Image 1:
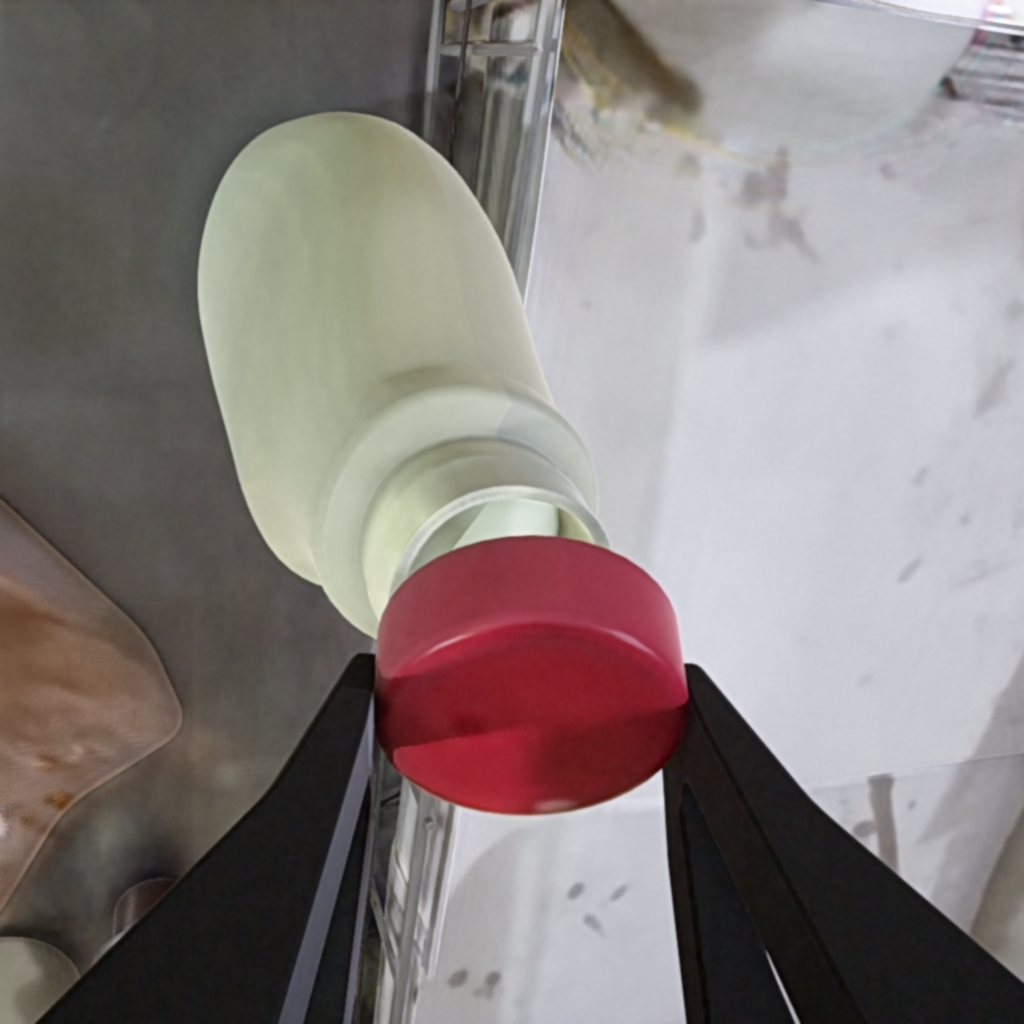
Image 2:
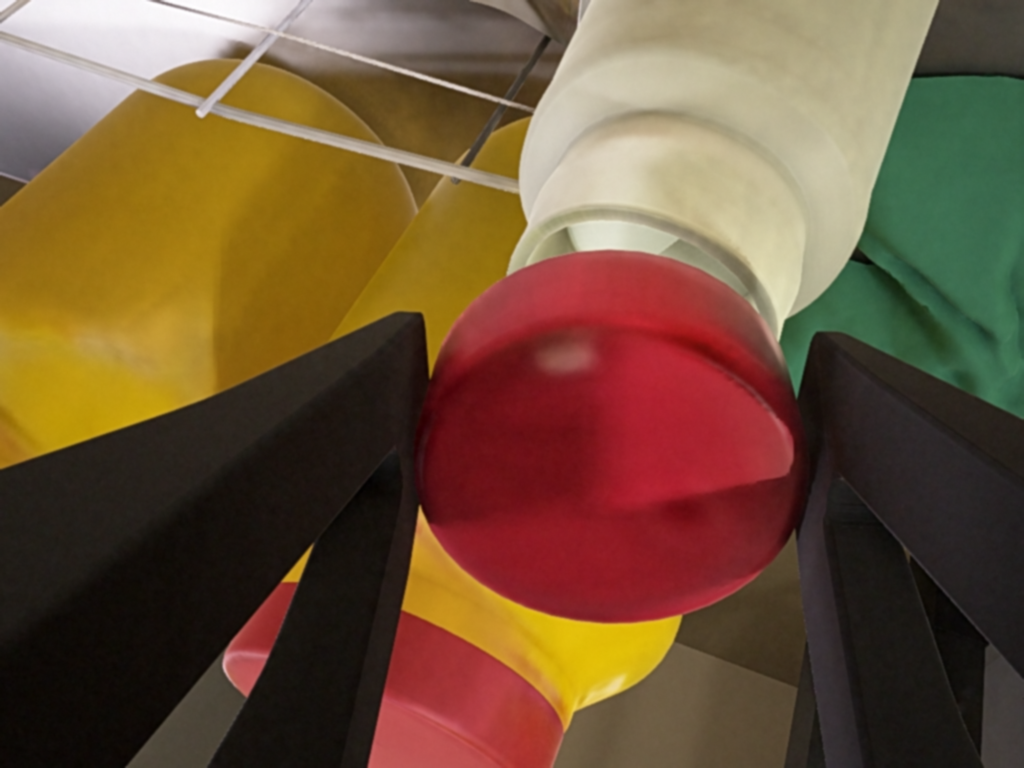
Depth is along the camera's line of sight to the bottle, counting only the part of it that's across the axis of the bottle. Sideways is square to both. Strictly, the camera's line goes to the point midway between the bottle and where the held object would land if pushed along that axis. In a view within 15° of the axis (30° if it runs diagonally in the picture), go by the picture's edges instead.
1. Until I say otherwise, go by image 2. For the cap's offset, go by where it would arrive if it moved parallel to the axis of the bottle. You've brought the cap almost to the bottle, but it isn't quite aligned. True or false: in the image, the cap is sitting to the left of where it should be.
False

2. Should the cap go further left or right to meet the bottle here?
left

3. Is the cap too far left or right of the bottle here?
right

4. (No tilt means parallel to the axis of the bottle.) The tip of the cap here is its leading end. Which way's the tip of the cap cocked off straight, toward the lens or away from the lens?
Away

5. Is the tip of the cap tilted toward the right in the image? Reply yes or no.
no

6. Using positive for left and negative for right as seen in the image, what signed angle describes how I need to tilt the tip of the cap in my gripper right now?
-12°

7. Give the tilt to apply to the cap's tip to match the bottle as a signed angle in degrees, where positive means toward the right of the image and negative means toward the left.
+12°
